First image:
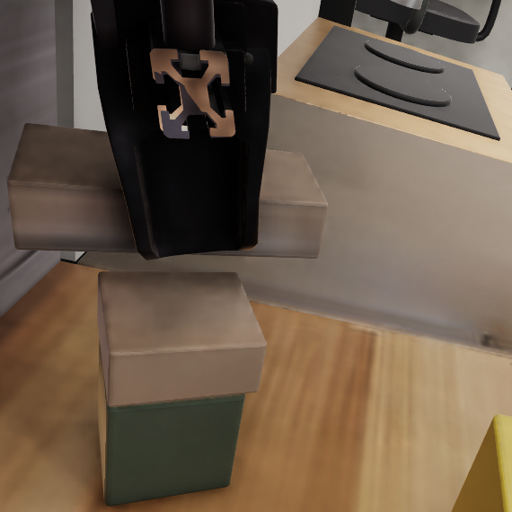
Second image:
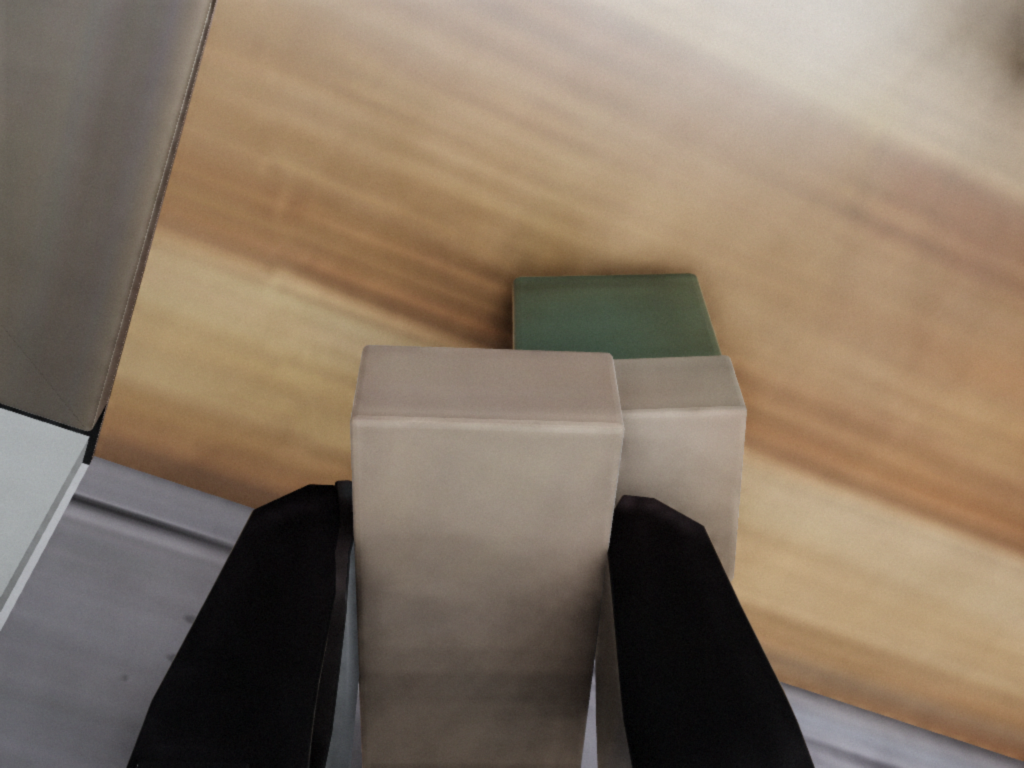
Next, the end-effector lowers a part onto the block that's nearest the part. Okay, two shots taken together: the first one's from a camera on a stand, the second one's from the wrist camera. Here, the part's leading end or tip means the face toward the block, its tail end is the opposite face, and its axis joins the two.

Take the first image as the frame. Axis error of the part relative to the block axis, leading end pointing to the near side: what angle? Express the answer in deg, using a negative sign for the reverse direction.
-1.2

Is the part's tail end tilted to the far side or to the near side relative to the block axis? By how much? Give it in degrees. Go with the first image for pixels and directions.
1.2° to the near side

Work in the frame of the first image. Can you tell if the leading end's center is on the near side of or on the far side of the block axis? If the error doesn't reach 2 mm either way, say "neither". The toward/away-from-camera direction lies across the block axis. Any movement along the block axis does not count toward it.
Far side

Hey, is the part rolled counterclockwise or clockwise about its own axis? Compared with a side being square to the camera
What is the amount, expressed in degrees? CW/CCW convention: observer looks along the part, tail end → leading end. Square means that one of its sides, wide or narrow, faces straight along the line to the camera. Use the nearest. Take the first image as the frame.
4.2° counterclockwise

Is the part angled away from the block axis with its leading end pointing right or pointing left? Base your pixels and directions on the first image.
Right

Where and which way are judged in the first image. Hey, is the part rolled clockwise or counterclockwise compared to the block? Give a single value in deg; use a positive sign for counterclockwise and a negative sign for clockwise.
-5.0

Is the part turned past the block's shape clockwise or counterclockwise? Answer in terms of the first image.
clockwise
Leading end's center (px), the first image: (178, 223)
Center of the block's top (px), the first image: (182, 306)
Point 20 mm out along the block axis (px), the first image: (189, 224)
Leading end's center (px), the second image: (479, 543)
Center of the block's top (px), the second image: (633, 504)
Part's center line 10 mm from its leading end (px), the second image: (478, 599)
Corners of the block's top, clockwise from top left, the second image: (519, 415), (751, 407), (736, 585), (526, 591)
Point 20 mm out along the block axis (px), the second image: (648, 607)
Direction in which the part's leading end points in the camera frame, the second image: [-0.02, -0.56, 0.83]
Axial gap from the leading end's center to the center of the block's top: 9.1 mm
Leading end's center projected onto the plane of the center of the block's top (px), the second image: (481, 499)
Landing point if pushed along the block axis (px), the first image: (176, 257)
